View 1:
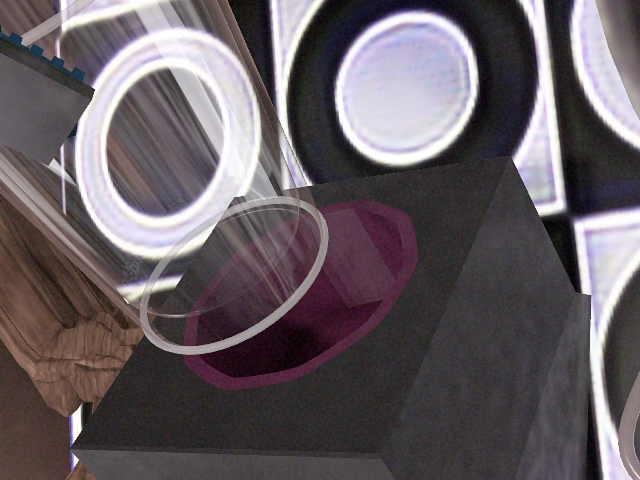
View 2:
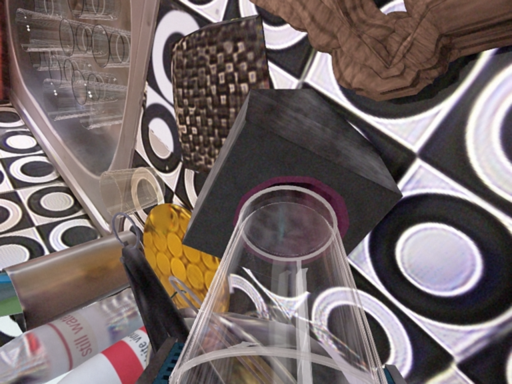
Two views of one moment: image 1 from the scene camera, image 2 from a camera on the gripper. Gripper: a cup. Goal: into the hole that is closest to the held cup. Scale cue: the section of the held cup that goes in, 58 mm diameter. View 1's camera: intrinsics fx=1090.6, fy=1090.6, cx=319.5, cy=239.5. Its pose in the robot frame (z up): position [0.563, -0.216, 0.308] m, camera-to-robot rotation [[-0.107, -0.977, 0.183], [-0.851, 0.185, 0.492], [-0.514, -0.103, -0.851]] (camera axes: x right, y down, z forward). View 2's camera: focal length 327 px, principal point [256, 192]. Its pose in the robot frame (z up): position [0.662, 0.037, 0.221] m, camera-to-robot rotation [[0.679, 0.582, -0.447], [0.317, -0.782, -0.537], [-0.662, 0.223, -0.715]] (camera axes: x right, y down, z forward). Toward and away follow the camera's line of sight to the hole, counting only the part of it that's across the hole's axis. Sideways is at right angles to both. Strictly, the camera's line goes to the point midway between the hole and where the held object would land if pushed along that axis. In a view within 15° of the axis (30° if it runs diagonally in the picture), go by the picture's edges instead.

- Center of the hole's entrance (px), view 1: [296, 288]
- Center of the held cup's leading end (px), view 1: [234, 274]
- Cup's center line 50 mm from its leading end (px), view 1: [126, 118]
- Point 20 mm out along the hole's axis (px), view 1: [258, 230]
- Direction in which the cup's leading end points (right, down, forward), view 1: [0.43, 0.70, 0.58]
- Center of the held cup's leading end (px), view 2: [287, 225]
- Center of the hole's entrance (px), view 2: [290, 224]
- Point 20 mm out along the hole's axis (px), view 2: [292, 248]
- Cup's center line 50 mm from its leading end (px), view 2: [282, 306]
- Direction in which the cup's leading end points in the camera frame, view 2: [0.11, -0.58, 0.81]
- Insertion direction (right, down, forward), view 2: [0.04, -0.55, 0.83]
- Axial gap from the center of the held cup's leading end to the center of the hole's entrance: 13.2 mm
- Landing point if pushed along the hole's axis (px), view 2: [286, 210]
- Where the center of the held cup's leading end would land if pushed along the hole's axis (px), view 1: [260, 311]
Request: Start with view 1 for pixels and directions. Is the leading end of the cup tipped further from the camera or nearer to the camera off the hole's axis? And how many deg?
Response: Further, 4 degrees
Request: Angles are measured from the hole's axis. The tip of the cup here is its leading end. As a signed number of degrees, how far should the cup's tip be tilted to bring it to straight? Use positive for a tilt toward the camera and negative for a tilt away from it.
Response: +4°
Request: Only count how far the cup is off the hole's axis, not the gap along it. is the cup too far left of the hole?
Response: yes
